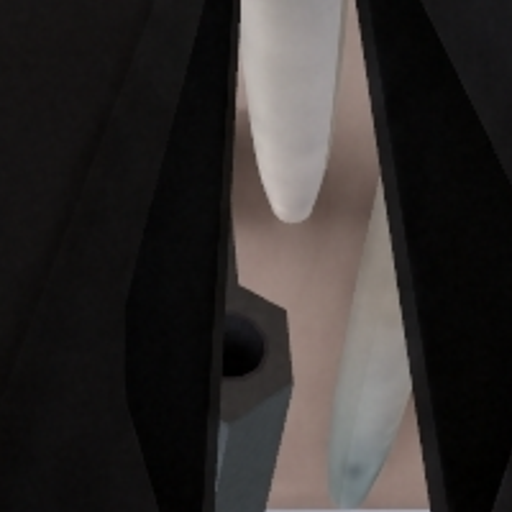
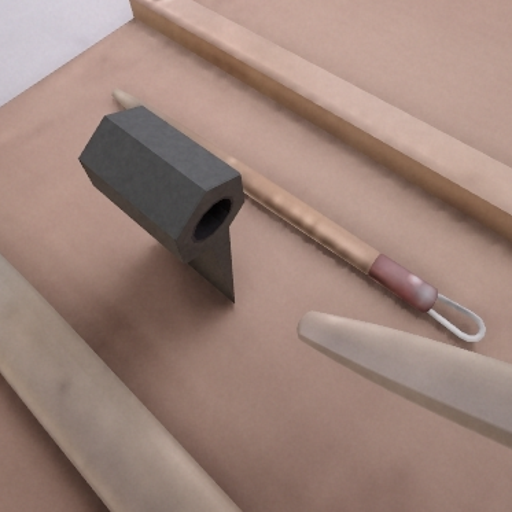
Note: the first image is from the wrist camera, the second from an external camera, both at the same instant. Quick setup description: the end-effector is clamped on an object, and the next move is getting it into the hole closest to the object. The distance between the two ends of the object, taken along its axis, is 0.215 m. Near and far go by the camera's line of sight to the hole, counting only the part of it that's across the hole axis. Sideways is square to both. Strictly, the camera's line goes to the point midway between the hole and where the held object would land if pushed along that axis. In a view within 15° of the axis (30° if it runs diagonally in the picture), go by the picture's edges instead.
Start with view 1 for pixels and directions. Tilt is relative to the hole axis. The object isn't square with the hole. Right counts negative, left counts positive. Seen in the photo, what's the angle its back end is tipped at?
5.8°
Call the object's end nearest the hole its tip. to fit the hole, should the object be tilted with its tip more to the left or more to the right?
left
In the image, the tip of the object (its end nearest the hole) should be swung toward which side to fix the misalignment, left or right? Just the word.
left
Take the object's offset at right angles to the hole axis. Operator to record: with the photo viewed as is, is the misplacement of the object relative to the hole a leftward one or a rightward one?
Rightward
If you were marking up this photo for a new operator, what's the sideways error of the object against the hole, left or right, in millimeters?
Right, 7.1 mm
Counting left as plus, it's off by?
-7.1 mm
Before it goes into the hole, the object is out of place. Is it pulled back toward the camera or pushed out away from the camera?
Pushed out
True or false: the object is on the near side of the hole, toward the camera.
False
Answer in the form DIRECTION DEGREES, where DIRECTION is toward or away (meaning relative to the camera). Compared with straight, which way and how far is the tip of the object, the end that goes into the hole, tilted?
away 23.5
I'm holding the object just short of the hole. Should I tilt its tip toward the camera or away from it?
Toward the camera.
